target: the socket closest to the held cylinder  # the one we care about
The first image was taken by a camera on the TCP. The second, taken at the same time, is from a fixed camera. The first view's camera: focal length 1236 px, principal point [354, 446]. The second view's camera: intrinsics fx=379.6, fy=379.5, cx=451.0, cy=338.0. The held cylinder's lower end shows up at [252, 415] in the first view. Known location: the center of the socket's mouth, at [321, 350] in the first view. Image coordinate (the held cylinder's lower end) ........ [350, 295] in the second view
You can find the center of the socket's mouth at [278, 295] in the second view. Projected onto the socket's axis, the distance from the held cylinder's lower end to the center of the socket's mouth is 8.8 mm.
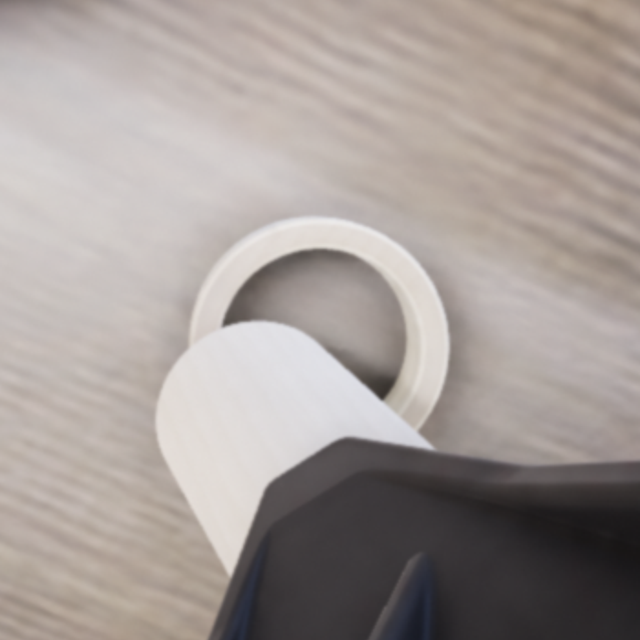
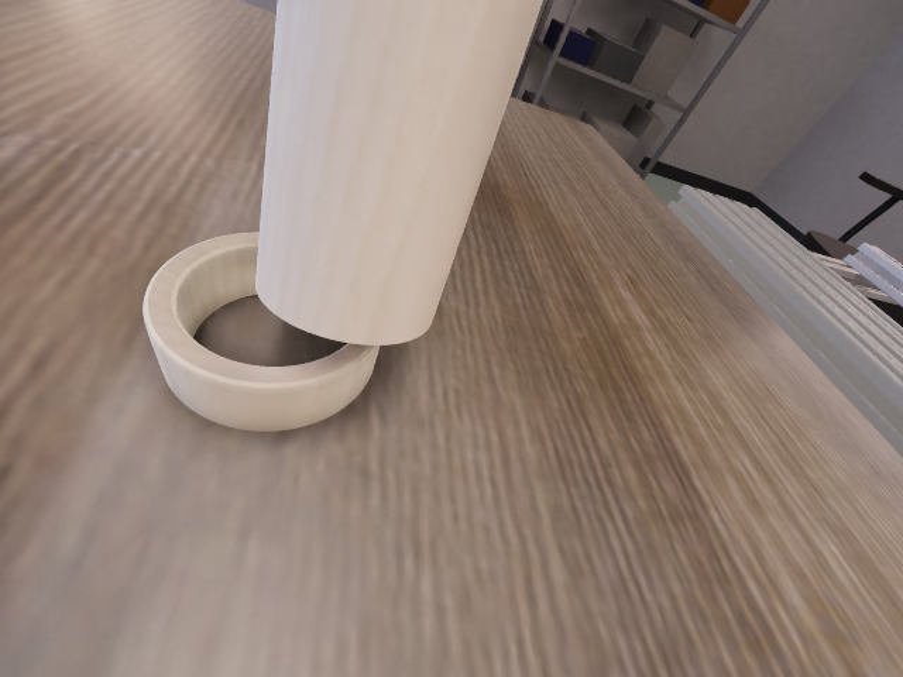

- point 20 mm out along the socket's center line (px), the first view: [333, 367]
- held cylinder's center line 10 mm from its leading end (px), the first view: [269, 437]
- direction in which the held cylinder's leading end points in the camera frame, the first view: [-0.33, -0.35, 0.88]
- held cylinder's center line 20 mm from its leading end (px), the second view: [376, 180]
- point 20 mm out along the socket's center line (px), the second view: [277, 202]
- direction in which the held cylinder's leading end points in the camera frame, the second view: [-0.32, 0.82, 0.48]
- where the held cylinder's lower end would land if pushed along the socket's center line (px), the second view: [345, 329]
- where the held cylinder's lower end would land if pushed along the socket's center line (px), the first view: [250, 405]

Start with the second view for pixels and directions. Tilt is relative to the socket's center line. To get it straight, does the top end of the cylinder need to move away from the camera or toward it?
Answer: Toward

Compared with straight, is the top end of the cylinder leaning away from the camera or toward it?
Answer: Away

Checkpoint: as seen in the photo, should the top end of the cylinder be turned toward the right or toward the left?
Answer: left

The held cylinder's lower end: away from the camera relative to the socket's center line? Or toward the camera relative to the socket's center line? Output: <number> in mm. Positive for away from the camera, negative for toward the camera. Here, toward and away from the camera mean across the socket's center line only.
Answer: -7.4

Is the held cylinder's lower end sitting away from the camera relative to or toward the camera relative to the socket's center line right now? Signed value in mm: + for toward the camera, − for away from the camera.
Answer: +7.4
